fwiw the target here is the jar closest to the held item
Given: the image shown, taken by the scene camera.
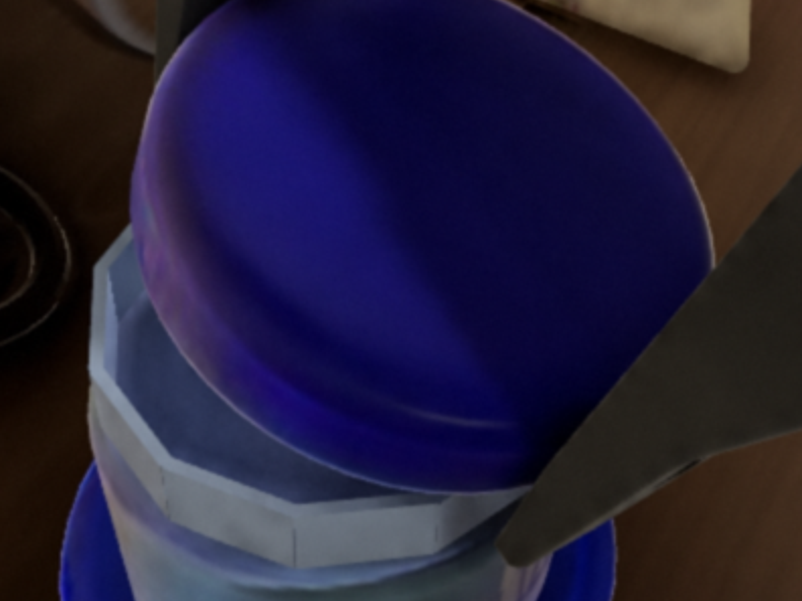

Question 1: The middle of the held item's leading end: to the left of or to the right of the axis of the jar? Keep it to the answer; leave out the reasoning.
Right
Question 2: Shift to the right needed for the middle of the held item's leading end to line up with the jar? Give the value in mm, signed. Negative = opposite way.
-7.5
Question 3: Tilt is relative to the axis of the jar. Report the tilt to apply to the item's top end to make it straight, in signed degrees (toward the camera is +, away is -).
-4°
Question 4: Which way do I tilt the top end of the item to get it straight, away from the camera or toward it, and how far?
Away from the camera, 4 degrees
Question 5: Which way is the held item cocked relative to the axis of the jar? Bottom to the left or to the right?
Left
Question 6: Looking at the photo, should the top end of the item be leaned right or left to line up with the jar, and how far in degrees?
Left, 14°
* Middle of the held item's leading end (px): (420, 252)
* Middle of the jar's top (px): (347, 301)
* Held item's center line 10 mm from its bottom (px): (450, 194)
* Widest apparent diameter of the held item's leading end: 557 px
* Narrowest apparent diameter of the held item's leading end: 423 px
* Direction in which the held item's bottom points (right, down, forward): [-0.41, 0.59, 0.70]
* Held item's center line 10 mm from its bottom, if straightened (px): (425, 186)
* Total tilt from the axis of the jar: 15°
